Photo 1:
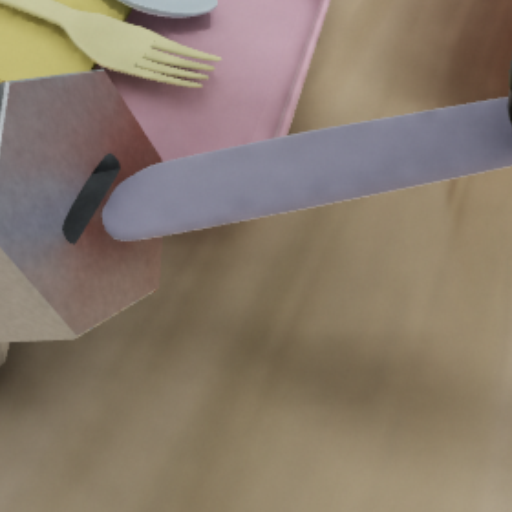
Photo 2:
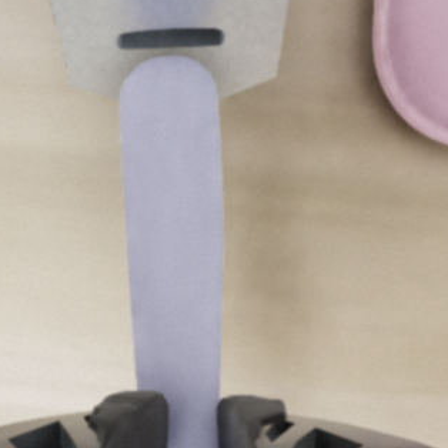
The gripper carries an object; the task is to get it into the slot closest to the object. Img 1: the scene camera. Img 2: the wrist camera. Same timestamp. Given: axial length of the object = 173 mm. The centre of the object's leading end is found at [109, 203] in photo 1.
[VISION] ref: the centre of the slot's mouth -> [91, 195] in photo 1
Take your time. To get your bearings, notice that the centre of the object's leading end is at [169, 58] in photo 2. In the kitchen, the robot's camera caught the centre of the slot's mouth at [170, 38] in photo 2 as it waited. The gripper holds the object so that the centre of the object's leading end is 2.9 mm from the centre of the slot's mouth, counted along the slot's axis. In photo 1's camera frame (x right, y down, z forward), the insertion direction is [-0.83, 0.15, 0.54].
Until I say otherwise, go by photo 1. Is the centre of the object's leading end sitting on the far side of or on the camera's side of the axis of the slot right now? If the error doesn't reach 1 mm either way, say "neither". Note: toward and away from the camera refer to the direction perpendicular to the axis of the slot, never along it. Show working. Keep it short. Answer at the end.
Photo 1: leading end at [109, 203], slot at [91, 195]
Photo 2: leading end at [169, 58], slot at [170, 38]
Let g be the gap along the axis, d the offset away from photo 1's camera, and s the offset downward in photo 1
s ≈ 2.2 mm
In photo 1 it looks 3.0 mm out along the axis: 0.75 g + 0.66 d - 0.01 s = 3.0
In photo 2 it looks -0.2 mm across the axis (right is positive): 0.82 d - 0.57 s = -0.2
Solving: g = 2.9 mm, d = 1.3 mm
So: Far side
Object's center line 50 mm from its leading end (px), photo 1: [365, 159]
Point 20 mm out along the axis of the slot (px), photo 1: [179, 179]
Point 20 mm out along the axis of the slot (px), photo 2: [170, 118]
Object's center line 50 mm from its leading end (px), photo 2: [169, 279]
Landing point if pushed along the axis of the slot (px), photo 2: [169, 47]
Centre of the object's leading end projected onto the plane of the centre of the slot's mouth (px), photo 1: [98, 205]
